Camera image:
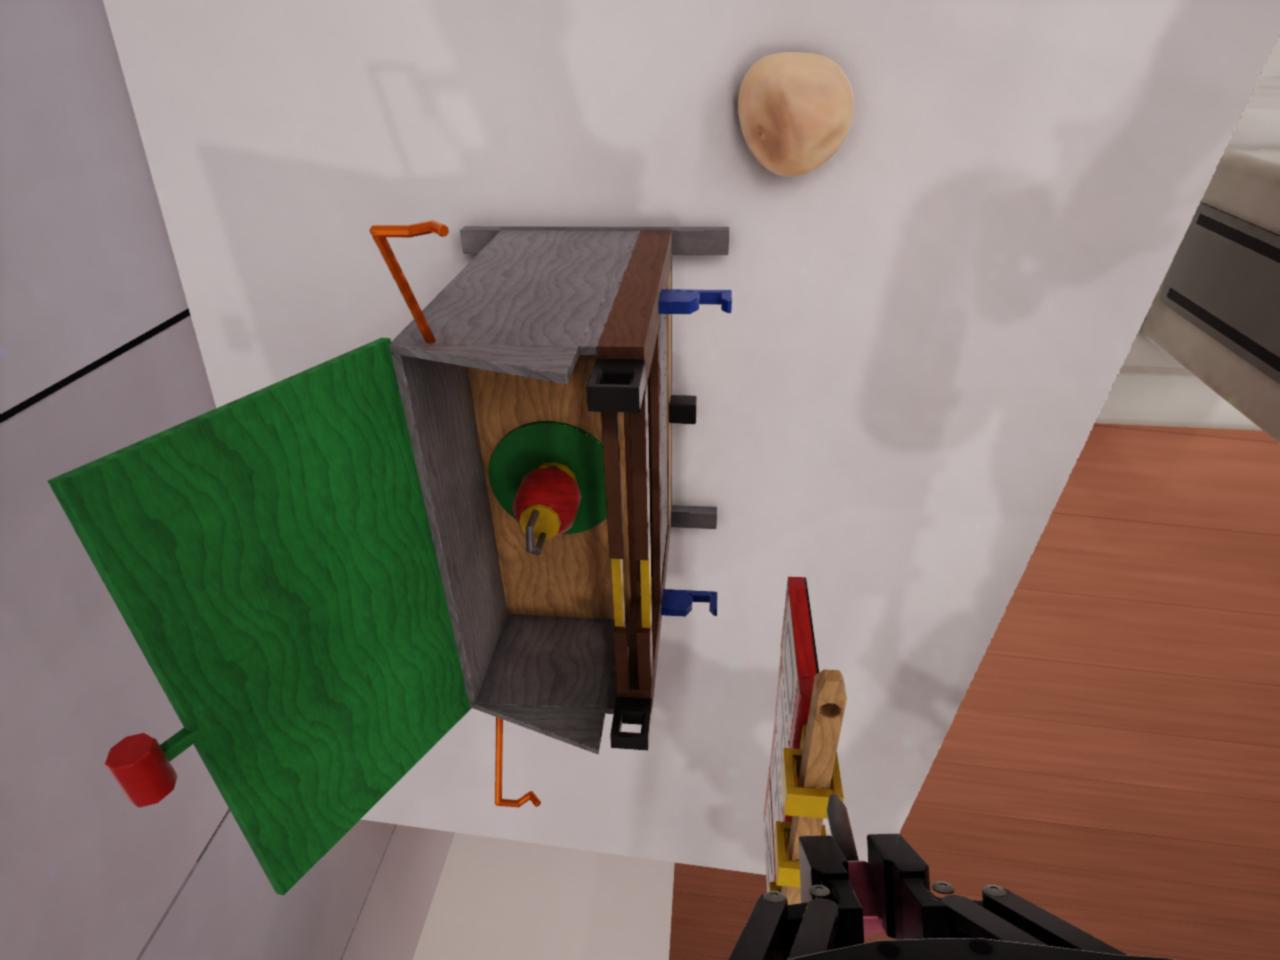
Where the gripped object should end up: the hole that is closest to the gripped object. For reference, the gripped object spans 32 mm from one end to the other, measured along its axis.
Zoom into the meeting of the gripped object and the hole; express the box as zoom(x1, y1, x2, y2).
zoom(640, 560, 1000, 920)
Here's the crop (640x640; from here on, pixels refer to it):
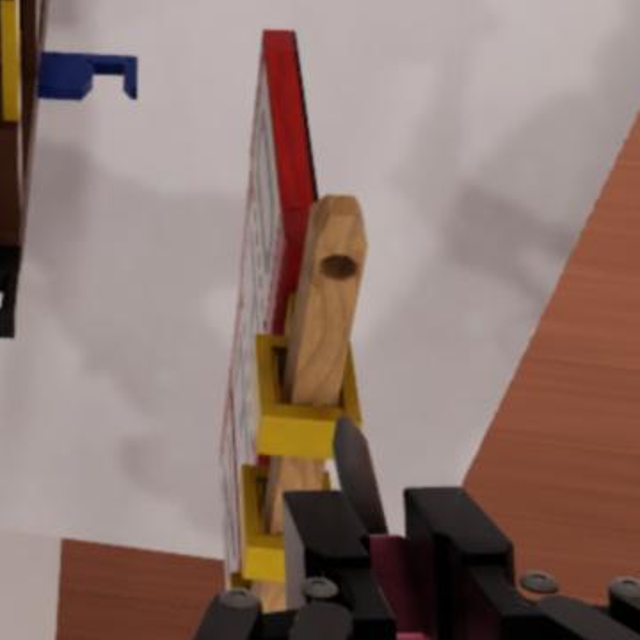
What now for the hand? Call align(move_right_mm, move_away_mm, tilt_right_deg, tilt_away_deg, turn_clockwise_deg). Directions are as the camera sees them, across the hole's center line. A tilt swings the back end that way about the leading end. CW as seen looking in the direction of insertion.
align(2.5, 9.1, -5, -9, 0)
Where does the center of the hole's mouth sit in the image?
(337, 267)
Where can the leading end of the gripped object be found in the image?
(343, 417)
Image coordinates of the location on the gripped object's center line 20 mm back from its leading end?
(374, 559)
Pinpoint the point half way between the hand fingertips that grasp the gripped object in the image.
(372, 546)
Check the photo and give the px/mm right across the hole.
5.8
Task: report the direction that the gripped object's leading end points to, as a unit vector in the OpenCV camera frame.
[-0.02, -0.66, 0.75]
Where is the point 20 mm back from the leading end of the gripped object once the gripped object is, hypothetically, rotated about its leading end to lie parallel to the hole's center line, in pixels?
(361, 548)
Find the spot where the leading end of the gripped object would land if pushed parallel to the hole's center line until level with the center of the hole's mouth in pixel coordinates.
(318, 233)
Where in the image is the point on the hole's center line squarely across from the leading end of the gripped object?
(365, 452)
